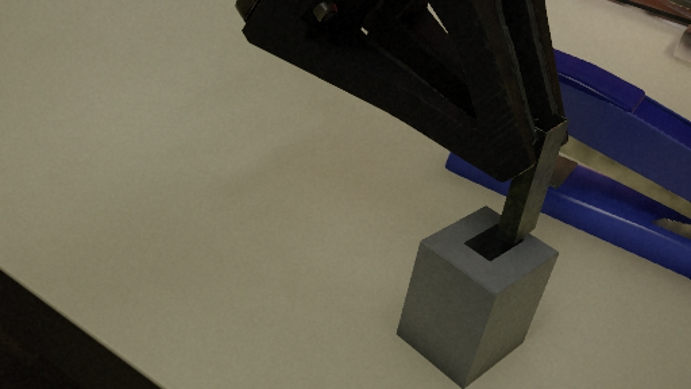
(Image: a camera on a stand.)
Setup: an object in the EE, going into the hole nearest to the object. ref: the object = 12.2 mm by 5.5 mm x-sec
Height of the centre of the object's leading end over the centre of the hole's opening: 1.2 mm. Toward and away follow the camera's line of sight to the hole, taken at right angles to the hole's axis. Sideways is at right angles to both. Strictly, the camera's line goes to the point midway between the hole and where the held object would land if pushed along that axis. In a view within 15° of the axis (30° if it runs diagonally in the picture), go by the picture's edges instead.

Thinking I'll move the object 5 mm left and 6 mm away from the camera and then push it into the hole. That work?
Not yet. That move goes the wrong way. Tilt the object's tail end 2° right, pivoting on its bottom. Twist it 4° clockwise, as seen from its tail end. Move the object 5 mm left and 6 mm toward the camera. Then guide it straight in.
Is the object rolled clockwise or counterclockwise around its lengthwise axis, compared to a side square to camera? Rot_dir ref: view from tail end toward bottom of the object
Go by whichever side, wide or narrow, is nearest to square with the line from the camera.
clockwise
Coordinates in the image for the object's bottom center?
[515, 232]
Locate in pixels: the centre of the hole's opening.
[494, 241]
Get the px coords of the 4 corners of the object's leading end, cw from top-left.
[495, 236], [518, 219], [535, 228], [512, 245]
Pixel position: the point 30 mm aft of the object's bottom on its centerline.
[544, 136]
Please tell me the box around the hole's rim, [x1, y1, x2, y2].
[463, 223, 524, 261]
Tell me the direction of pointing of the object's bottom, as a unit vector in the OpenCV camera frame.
[-0.12, 0.84, 0.54]
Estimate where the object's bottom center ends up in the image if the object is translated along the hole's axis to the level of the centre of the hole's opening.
[514, 235]
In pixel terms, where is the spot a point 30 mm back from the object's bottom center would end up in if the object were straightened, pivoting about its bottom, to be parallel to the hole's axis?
[548, 138]
